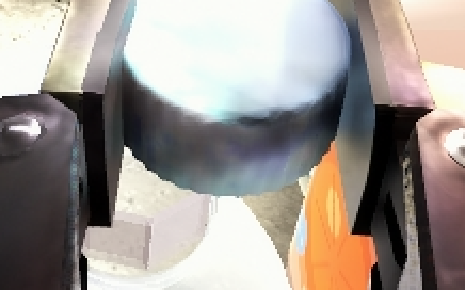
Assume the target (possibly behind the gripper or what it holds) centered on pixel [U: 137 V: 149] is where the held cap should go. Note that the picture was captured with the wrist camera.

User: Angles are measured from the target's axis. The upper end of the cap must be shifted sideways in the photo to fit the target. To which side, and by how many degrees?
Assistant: Right, 3°
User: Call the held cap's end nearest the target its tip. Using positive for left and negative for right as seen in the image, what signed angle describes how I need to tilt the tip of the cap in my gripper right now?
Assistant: 3°
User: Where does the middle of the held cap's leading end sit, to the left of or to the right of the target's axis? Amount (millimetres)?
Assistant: 12.3 mm right
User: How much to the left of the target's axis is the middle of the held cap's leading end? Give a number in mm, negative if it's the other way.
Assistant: -12.3
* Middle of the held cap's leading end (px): (225, 103)
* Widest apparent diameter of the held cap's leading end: 225 px
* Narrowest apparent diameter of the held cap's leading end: 169 px
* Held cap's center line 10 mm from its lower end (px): (230, 51)
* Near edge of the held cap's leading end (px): (221, 199)
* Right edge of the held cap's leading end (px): (337, 111)
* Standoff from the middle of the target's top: 12.8 mm
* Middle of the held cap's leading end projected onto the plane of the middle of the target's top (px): (216, 159)
